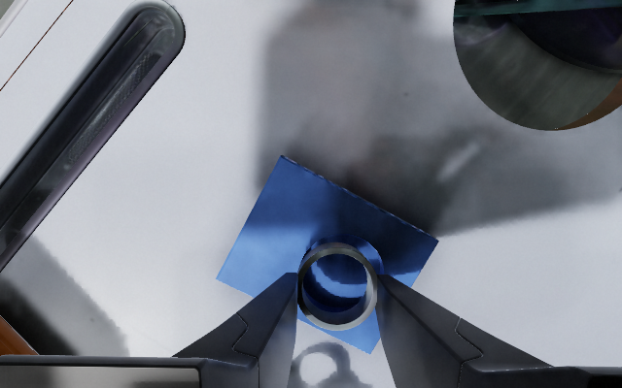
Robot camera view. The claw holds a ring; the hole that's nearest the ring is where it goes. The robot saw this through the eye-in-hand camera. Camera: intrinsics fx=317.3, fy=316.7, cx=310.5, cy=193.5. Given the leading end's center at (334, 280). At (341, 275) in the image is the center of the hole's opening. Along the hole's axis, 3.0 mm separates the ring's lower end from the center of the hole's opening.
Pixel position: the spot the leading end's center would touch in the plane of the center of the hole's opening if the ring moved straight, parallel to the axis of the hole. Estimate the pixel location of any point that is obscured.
(334, 276)
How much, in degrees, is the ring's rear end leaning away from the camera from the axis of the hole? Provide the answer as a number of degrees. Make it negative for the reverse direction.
-8
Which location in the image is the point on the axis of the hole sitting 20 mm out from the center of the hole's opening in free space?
(349, 301)
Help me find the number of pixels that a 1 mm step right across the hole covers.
2.7
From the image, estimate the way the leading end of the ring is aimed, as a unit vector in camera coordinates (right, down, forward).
[0.00, -0.01, 1.00]
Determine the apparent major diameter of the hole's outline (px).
86 px
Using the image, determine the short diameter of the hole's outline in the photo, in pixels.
81 px
